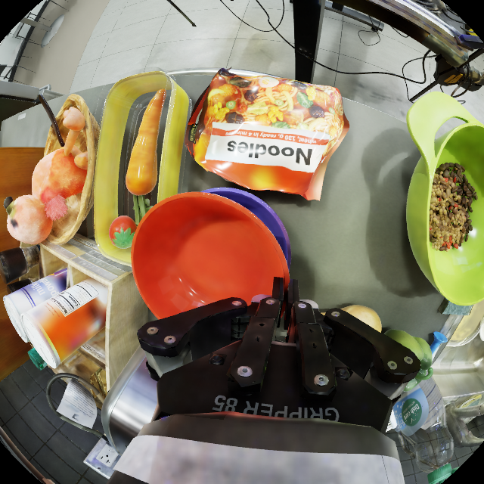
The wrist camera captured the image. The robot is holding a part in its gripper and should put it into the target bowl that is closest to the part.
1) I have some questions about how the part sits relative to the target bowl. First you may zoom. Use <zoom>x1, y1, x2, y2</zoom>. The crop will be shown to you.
<zoom>130, 120, 370, 360</zoom>
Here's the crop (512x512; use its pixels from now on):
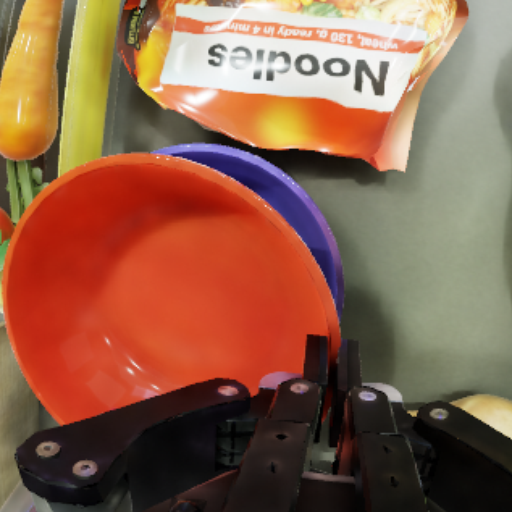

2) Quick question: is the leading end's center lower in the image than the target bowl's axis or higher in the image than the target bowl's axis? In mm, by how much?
0.4 mm lower

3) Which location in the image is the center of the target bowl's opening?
(198, 289)

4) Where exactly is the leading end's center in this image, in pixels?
(189, 300)

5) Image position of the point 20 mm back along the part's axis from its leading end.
(173, 317)

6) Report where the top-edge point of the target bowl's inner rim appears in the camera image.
(195, 150)

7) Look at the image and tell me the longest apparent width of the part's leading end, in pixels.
195

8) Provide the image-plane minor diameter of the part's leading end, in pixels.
170

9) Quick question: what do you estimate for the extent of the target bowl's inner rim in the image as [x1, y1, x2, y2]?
[80, 151, 336, 407]

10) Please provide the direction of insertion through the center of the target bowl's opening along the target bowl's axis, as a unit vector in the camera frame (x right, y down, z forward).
[0.21, -0.24, 0.95]

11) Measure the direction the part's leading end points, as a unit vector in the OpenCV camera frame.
[0.24, -0.29, 0.93]

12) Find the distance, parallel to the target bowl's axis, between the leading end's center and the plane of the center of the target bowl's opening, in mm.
15.5 mm

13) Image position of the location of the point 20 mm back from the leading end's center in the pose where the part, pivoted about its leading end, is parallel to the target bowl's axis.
(174, 316)

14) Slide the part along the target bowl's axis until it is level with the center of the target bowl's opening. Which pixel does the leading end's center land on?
(199, 290)

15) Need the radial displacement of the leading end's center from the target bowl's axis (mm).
0.5
